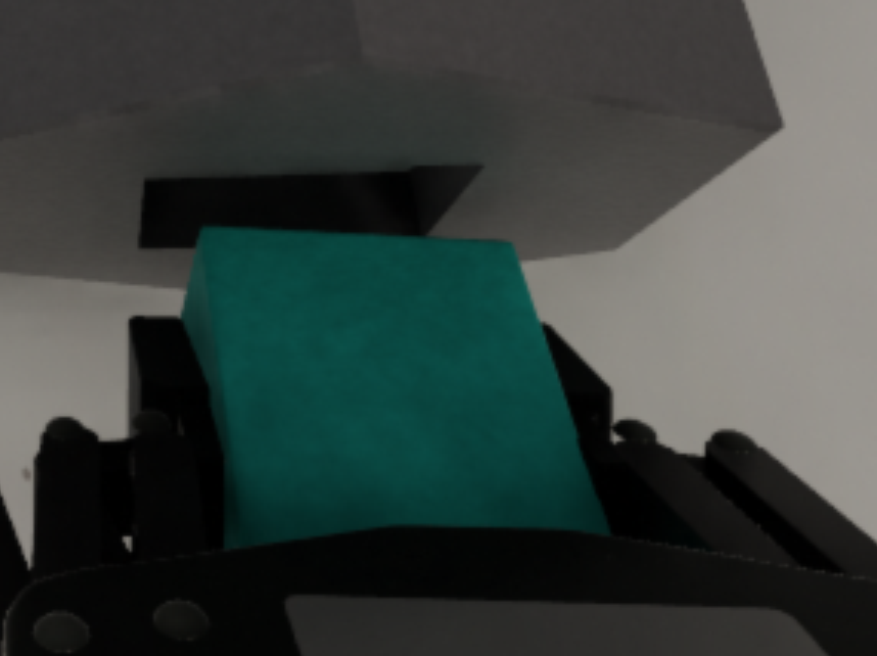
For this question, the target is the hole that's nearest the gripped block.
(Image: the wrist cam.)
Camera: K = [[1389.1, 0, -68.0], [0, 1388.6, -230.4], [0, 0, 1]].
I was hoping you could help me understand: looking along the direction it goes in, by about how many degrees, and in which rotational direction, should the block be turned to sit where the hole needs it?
7° counterclockwise
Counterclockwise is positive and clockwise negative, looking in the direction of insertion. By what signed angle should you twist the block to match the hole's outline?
+7°
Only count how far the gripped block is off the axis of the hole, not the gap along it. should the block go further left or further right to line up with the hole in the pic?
further left
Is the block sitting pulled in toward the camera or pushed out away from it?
Pushed out away from the camera, 9.3 mm.
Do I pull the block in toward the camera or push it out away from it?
Pull it in toward the camera, 9.3 mm.
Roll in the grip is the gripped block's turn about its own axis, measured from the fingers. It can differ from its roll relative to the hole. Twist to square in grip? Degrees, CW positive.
-2°
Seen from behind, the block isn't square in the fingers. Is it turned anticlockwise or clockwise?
clockwise
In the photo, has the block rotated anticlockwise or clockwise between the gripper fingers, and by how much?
It has rotated 2° clockwise between the fingers.
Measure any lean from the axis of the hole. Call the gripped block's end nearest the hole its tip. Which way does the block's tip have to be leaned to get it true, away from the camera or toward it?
Toward
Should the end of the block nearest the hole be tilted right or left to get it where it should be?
right
